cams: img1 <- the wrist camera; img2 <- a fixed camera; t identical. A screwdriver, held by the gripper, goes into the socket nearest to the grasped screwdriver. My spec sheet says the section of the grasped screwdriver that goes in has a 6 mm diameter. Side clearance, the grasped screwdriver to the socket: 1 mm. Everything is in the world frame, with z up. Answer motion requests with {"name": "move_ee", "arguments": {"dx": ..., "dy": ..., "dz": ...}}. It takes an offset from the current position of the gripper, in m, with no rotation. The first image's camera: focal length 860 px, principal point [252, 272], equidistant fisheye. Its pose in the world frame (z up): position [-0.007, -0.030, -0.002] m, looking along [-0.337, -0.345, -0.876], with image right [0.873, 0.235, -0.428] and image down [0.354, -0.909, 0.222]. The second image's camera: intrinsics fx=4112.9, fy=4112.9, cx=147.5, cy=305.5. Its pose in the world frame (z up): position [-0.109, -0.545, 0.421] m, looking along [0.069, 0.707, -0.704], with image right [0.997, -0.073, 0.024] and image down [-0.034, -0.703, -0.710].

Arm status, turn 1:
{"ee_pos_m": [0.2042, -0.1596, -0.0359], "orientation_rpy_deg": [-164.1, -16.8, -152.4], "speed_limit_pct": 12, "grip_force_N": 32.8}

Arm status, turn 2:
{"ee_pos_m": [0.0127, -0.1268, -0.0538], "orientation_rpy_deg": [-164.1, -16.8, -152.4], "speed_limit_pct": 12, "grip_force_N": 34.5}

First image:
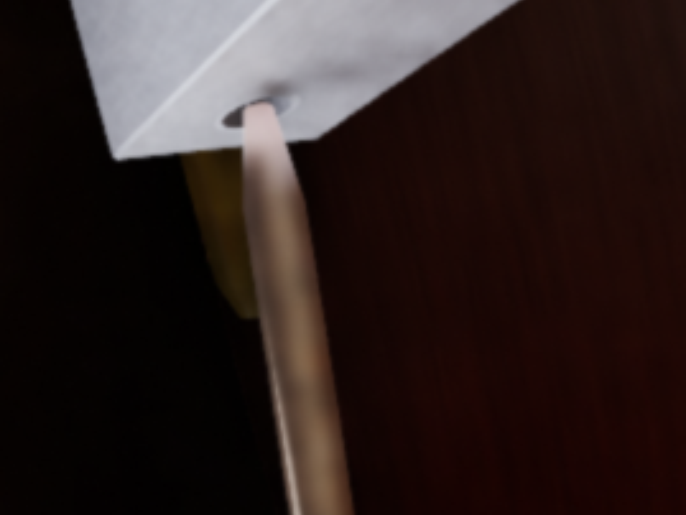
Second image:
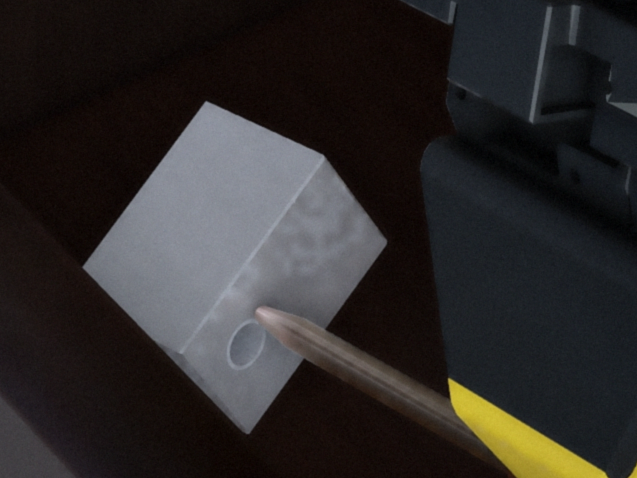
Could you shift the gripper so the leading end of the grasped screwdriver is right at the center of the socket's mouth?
{"name": "move_ee", "arguments": {"dx": -0.0025, "dy": -0.0015, "dz": -0.0059}}
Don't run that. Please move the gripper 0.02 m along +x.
{"name": "move_ee", "arguments": {"dx": 0.0200, "dy": 0.0000, "dz": 0.0000}}
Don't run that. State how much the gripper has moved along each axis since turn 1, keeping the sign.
[-0.1915, 0.0328, -0.0179]
